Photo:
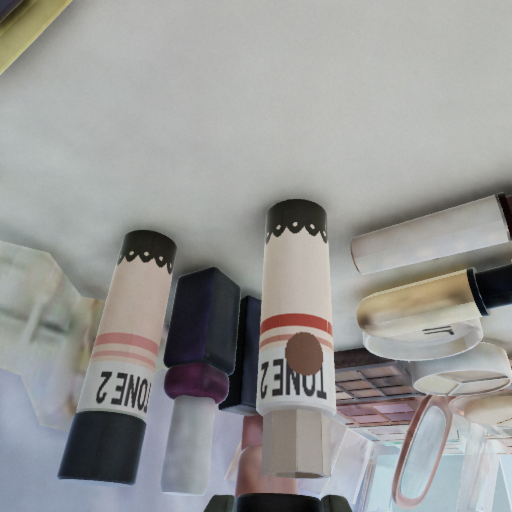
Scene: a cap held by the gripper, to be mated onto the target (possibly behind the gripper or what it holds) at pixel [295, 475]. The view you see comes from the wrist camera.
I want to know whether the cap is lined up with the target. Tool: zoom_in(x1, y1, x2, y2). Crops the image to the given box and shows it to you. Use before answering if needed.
zoom_in(210, 362, 360, 512)
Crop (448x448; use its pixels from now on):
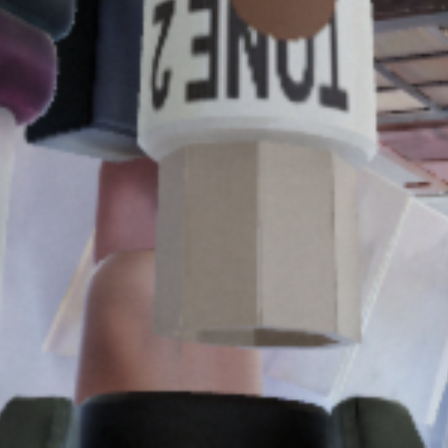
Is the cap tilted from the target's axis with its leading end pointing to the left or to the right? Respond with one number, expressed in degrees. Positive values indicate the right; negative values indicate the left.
-1
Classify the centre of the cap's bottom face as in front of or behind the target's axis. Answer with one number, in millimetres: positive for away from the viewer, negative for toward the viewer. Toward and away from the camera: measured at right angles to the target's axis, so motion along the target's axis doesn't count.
7.2
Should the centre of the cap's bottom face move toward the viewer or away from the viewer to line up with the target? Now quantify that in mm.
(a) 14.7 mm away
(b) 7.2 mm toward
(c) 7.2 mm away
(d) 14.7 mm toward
b
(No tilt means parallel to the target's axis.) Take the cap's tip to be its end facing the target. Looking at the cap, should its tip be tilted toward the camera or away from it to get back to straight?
toward
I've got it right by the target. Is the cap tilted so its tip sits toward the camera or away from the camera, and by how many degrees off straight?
Tip away from the camera, 2°
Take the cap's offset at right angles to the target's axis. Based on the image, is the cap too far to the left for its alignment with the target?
Yes
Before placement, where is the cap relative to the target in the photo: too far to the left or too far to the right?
It's too far to the left.
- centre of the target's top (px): [256, 338]
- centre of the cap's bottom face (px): [205, 405]
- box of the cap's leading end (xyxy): [77, 389, 334, 418]
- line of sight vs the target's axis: 84 degrees
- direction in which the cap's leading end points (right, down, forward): [0.04, -0.82, 0.57]
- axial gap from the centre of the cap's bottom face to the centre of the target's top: 4.0 mm
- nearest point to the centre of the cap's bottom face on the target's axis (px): [256, 401]
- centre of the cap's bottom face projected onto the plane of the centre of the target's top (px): [206, 346]
